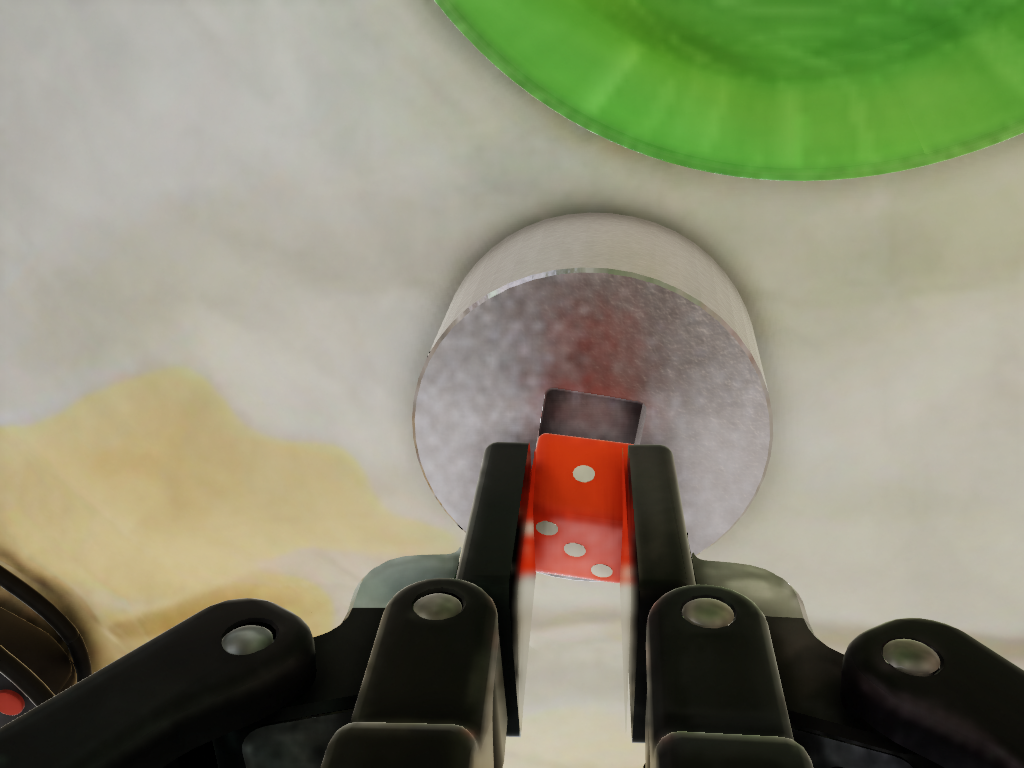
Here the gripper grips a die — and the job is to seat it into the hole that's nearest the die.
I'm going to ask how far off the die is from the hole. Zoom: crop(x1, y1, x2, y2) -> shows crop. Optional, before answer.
crop(480, 280, 780, 580)
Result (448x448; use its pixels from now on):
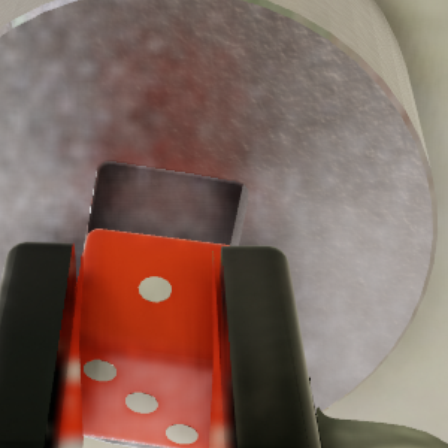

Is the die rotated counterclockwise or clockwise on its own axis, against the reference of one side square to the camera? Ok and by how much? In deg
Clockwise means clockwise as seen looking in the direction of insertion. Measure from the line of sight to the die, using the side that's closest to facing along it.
Counterclockwise, 3 degrees

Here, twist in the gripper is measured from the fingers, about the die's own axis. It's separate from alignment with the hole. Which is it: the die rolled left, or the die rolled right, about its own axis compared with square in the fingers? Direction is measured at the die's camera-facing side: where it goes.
Right

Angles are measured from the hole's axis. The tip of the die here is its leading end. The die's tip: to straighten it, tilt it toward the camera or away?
Away, by 17°.

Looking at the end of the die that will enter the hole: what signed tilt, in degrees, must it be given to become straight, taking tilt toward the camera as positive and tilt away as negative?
-17°

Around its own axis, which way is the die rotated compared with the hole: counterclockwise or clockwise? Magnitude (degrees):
Counterclockwise, 5 degrees

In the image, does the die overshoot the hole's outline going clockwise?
No.

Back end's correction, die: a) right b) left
a
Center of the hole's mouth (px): [162, 237]
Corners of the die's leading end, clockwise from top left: [88, 221], [242, 240], [229, 339], [86, 319]
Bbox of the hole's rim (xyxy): [77, 158, 251, 313]
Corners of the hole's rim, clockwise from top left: [97, 158], [251, 183], [224, 313], [77, 288]
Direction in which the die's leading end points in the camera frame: [0.17, -0.69, 0.71]
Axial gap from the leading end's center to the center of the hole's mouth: 8.9 mm
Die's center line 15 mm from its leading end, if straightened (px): [153, 365]
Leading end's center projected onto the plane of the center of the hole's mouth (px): [164, 238]
